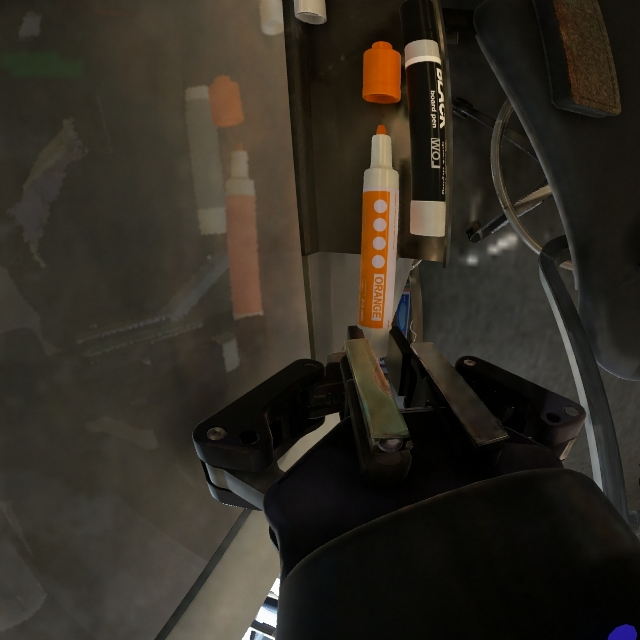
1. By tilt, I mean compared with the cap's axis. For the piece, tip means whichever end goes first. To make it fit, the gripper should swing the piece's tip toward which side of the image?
Right

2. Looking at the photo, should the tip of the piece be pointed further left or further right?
It should be pointed further right.

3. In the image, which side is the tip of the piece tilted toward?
Left

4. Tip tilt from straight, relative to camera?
10° away from the camera.

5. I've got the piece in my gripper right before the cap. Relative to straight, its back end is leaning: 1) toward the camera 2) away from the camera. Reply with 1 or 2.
1

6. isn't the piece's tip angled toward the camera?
no

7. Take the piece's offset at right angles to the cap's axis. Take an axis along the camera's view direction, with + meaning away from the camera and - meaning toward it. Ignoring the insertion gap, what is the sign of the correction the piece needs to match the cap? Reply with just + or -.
-

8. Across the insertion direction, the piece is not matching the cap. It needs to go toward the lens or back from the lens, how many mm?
Toward the lens, 7.0 mm.

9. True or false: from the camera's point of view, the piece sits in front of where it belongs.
False
